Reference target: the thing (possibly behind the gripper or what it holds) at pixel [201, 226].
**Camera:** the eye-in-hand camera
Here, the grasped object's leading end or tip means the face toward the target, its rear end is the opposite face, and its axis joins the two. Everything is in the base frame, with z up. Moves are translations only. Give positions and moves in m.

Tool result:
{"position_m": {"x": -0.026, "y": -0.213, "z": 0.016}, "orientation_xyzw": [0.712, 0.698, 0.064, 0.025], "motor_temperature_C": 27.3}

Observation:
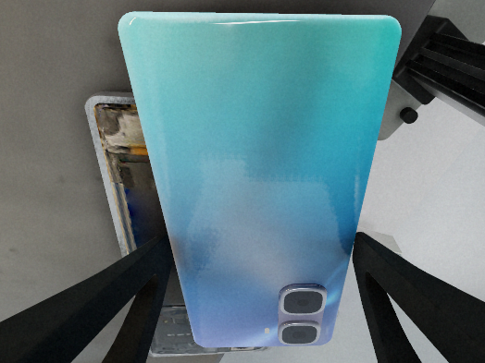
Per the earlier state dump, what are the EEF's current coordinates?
{"x": -0.026, "y": -0.213, "z": 0.016}
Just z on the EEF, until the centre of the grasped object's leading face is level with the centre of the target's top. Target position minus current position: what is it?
{"x": 0.000, "y": 0.000, "z": -0.007}
